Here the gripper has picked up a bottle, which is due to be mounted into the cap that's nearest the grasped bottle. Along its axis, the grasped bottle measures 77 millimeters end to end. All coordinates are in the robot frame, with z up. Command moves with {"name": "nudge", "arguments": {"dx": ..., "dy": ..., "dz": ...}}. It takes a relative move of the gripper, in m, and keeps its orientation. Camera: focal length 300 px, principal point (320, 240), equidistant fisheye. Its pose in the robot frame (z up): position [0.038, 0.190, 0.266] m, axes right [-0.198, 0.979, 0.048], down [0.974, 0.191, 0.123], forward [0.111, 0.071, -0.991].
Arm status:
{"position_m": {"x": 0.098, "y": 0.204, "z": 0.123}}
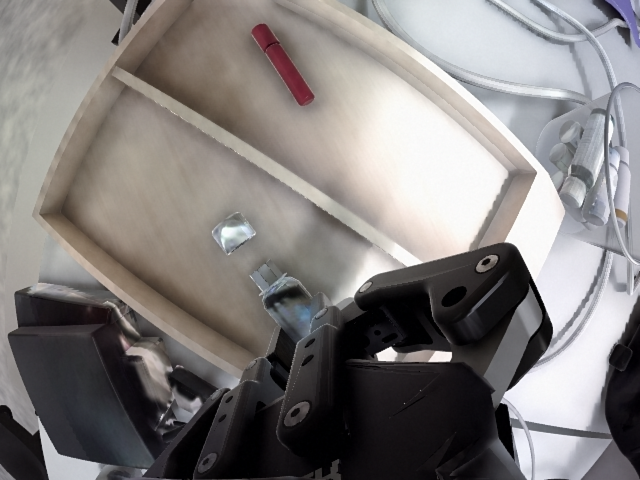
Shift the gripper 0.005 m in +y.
{"name": "nudge", "arguments": {"dx": 0.000, "dy": 0.005, "dz": 0.000}}
